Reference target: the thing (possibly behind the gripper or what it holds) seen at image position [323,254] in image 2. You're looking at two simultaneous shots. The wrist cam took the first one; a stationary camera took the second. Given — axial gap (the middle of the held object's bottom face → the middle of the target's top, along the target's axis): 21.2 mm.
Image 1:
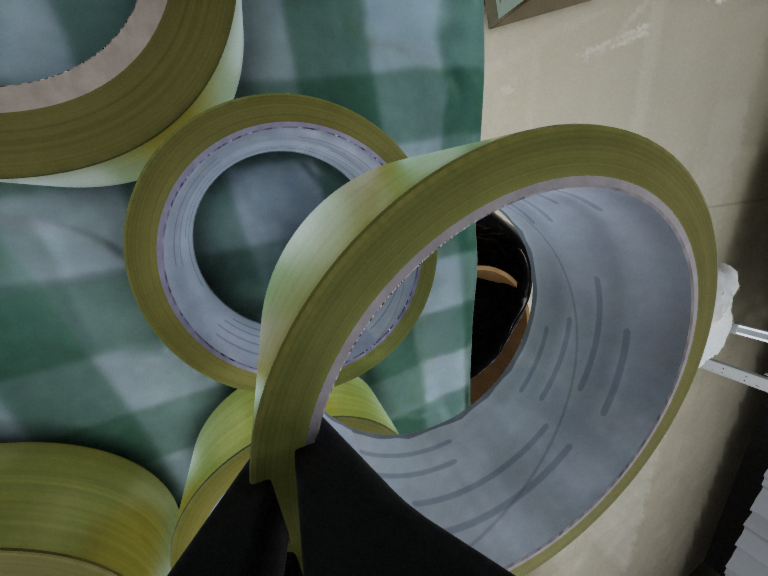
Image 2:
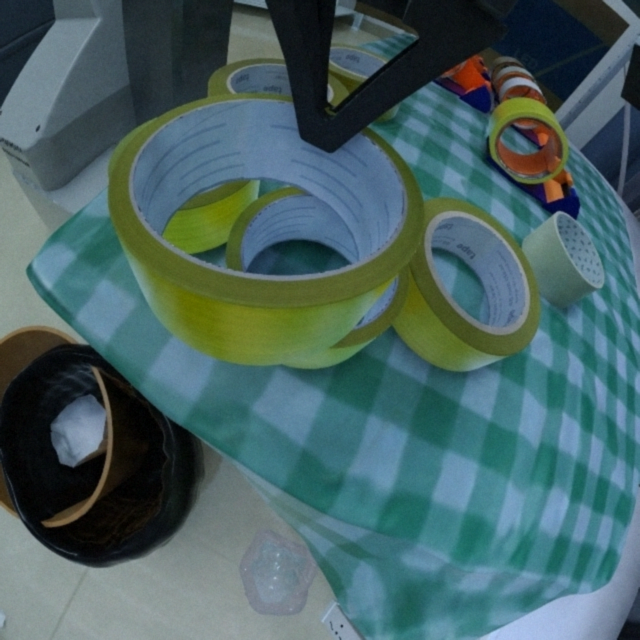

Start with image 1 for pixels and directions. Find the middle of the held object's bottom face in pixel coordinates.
[428, 325]
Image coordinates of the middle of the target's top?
[311, 263]
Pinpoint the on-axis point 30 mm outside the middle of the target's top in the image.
[336, 289]
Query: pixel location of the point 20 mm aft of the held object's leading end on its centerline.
[469, 360]
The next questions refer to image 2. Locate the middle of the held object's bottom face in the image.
[260, 247]
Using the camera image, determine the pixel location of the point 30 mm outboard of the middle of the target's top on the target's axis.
[343, 213]
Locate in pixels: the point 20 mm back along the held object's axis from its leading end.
[265, 209]
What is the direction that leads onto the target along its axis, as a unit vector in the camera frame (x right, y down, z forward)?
[-0.24, 0.35, 0.90]
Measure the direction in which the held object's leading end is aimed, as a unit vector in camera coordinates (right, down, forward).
[-0.24, 0.41, 0.88]
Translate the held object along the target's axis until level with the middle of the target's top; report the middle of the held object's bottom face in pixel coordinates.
[256, 274]
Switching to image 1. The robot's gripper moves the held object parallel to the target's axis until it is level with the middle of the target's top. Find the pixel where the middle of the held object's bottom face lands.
[397, 303]
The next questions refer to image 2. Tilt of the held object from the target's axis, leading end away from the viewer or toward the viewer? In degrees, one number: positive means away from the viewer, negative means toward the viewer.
-3.7
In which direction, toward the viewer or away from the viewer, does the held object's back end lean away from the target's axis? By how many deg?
Away, 3.7°
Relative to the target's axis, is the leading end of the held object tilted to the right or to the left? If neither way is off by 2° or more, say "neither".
neither
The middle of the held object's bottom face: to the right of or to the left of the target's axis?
Left
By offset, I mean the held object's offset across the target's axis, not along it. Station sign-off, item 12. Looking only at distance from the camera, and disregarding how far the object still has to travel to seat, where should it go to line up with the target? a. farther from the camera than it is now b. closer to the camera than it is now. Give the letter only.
a
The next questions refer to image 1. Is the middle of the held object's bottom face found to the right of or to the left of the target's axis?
Right
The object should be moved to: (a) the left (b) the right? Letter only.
a
